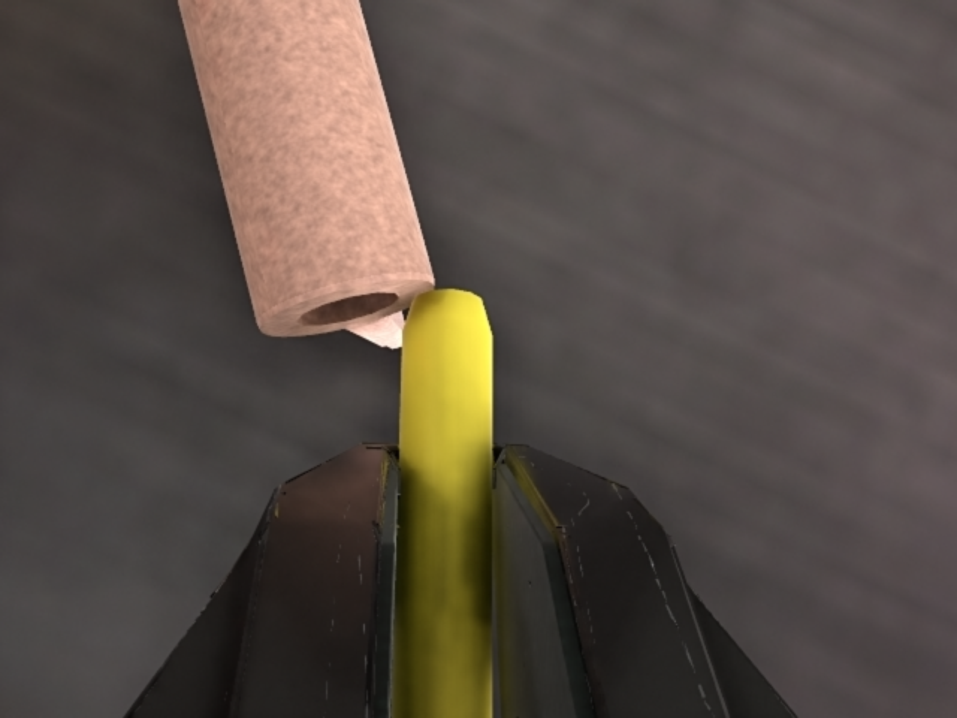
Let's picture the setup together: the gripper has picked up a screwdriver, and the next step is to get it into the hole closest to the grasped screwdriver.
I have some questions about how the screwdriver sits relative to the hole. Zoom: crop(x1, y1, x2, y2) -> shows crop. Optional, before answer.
crop(230, 70, 730, 570)
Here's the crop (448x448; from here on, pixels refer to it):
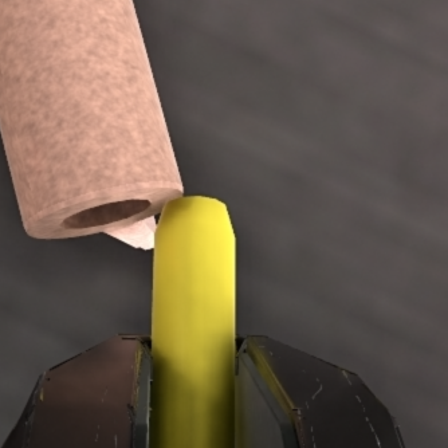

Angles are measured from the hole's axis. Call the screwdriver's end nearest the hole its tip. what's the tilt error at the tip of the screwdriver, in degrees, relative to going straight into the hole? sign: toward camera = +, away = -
-12°

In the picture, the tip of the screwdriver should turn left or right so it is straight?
left

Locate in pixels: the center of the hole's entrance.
[105, 214]

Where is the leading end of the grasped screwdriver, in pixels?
[195, 208]

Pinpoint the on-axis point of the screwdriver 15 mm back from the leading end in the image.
[193, 347]

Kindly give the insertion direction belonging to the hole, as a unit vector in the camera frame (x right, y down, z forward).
[-0.26, -0.95, 0.14]

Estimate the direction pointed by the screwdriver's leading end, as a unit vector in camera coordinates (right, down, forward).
[0.00, -0.94, 0.34]

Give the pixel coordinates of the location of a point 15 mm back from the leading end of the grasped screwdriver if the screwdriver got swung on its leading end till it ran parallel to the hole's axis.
[233, 347]

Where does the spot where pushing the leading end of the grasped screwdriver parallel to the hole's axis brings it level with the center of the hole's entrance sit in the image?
[192, 196]

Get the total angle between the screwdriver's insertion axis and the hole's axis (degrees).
19
